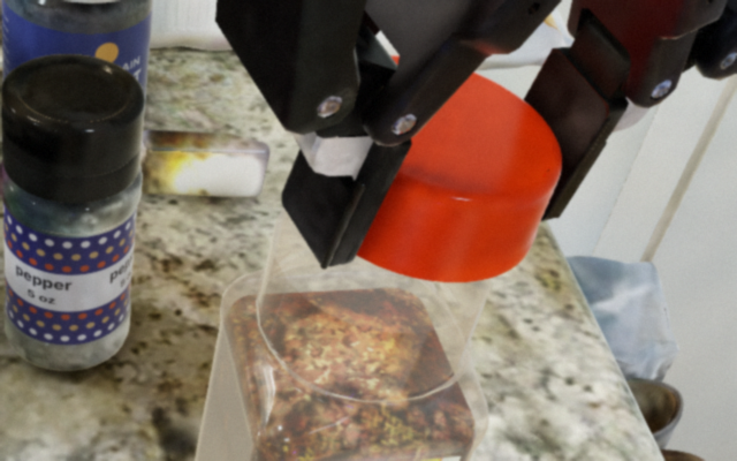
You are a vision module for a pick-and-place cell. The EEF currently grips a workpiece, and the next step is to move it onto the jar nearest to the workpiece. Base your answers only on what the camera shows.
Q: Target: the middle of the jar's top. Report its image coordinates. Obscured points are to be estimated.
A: (383, 251)

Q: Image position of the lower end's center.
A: (415, 198)

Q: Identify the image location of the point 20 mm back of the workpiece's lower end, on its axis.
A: (441, 127)

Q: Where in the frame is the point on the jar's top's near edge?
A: (361, 327)

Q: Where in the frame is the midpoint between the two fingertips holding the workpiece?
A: (418, 222)

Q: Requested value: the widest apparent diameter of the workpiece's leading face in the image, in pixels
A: 249 px

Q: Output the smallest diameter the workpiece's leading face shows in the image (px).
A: 142 px

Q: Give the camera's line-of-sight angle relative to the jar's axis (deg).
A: 50.0 degrees

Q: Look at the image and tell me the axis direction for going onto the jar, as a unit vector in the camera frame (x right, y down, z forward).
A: [-0.20, 0.75, 0.63]

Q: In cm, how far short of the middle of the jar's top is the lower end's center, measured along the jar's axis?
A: 0.82 cm

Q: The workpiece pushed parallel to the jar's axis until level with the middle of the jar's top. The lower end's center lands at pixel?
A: (407, 225)

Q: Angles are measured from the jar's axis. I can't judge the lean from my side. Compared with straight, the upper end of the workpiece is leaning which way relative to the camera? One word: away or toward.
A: away

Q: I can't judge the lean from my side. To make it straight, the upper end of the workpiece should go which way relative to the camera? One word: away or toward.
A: toward

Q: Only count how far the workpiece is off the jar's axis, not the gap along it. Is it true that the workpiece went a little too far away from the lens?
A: Yes

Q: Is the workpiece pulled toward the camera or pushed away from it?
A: pushed

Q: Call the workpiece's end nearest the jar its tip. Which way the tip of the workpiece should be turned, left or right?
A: It should be turned to the right.

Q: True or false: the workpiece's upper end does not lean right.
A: false

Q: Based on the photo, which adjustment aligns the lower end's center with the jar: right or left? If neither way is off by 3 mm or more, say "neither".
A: left

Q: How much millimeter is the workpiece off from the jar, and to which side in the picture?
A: 3.6 mm to the right
